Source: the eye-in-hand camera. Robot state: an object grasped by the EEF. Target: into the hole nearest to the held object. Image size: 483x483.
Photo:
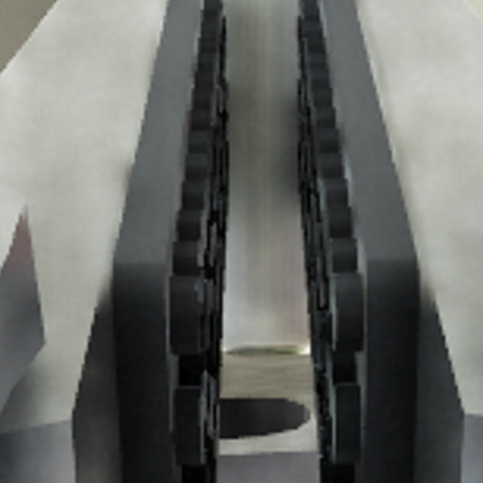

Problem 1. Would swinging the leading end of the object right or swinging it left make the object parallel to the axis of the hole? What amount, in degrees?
1 degree right
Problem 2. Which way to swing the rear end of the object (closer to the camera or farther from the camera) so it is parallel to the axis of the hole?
Closer
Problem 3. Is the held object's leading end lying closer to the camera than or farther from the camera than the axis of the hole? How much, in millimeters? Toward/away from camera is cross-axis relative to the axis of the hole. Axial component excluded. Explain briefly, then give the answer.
Leading end at (268, 352), hole at (221, 418)
Gap along the axis ≈ 3.2 mm
Pushed straight in, it lands at (270, 391)
Its miss has a component of 24.4 px farther from the camera
Scale that way ≈ 3.39 px/mm
Offset = 24.4 / 3.39 = 7.2 mm
Answer: 7.2 mm farther
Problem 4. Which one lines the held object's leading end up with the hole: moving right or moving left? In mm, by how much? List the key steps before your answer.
Leading end at (268, 352), hole at (221, 418)
Gap along the axis ≈ 3.2 mm
Pushed straight in, it lands at (270, 391)
Its miss has a component of 50.0 px right
Scale that way ≈ 13.01 px/mm
Offset = 50.0 / 13.01 = 3.8 mm
Answer: 3.8 mm left
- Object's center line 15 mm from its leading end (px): (262, 163)
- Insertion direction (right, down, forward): [0.04, 0.95, 0.30]
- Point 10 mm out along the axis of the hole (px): (213, 286)
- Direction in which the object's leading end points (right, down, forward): [0.03, 1.00, -0.07]
